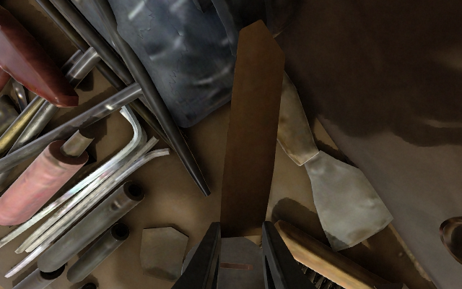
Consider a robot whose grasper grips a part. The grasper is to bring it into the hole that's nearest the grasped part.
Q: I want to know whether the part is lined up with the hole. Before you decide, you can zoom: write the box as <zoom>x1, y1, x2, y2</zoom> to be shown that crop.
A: <zoom>60, 9, 340, 289</zoom>
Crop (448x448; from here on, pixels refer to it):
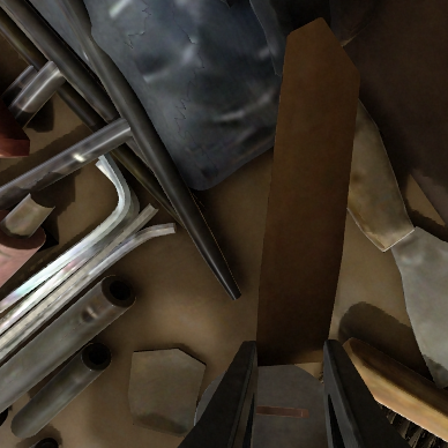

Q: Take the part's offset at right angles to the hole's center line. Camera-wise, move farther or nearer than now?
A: Farther

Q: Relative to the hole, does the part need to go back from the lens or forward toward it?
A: Back from the lens, 2.6 mm.

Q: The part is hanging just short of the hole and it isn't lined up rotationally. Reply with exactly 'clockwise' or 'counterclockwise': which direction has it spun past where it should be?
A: counterclockwise

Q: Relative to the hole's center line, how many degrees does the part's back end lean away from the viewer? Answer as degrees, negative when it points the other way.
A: -15

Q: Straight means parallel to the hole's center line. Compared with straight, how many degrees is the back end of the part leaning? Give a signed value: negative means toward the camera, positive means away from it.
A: -15°

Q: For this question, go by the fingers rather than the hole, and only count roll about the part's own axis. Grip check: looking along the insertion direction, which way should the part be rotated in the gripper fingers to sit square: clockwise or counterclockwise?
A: Clockwise

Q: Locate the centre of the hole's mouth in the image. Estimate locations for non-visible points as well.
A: x=268, y=410

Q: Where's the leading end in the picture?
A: x=289, y=363

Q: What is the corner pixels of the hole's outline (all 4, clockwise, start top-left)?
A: x=235, y=404, x=301, y=409, x=302, y=417, x=234, y=412

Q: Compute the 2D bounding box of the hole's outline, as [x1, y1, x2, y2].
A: [234, 404, 302, 417]

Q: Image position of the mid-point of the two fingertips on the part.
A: x=290, y=350

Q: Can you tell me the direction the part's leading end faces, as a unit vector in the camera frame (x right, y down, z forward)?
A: [-0.04, 0.88, 0.47]

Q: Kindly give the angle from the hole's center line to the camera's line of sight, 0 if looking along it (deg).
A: 42 degrees

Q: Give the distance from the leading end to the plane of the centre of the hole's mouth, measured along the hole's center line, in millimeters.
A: 24.5 mm

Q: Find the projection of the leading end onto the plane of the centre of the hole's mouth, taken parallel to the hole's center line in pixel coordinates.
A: x=284, y=419
